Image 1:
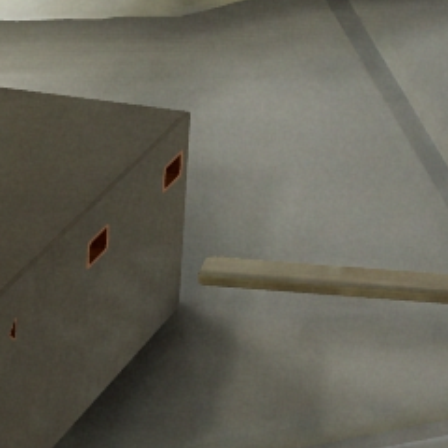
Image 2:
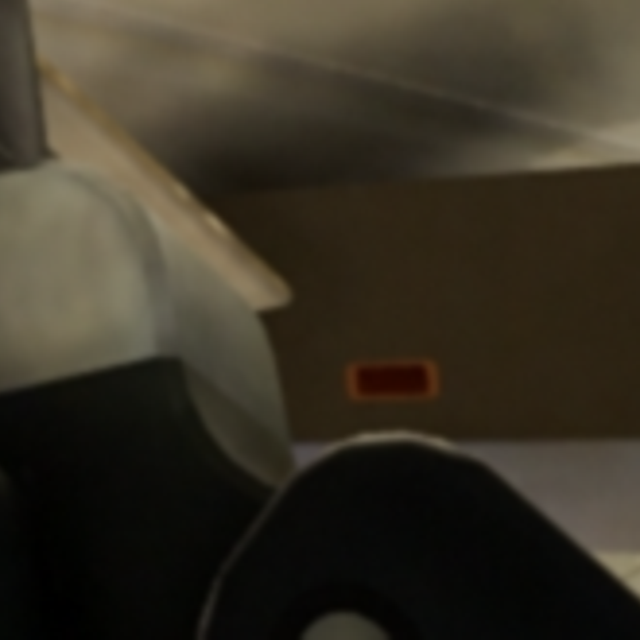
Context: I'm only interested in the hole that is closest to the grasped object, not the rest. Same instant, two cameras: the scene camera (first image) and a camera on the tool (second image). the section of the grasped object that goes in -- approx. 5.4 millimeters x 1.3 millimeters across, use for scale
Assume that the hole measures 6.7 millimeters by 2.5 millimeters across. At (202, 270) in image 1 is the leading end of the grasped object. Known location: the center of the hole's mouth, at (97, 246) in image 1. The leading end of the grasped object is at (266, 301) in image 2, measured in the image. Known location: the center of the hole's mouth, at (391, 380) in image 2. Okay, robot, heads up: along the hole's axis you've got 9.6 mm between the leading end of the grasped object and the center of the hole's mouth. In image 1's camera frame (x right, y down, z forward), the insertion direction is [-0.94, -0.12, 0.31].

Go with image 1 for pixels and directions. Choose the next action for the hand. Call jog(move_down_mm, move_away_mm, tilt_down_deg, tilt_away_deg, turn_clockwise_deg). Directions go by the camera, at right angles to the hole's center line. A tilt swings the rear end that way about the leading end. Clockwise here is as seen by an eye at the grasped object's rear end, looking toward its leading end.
jog(-1.0, -9.6, 4, -2, 8)
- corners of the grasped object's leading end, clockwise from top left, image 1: (207, 255), (207, 265), (197, 286), (197, 275)
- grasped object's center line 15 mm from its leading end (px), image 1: (337, 280)
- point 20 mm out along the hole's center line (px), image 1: (277, 271)
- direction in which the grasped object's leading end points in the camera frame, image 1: [-0.96, -0.06, 0.28]
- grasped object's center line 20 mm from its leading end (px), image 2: (185, 230)
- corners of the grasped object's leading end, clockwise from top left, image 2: (238, 300), (291, 288), (294, 302), (241, 314)
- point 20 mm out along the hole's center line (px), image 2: (331, 301)
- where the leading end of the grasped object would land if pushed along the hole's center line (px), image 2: (296, 337)
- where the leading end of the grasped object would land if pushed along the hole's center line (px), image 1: (118, 258)
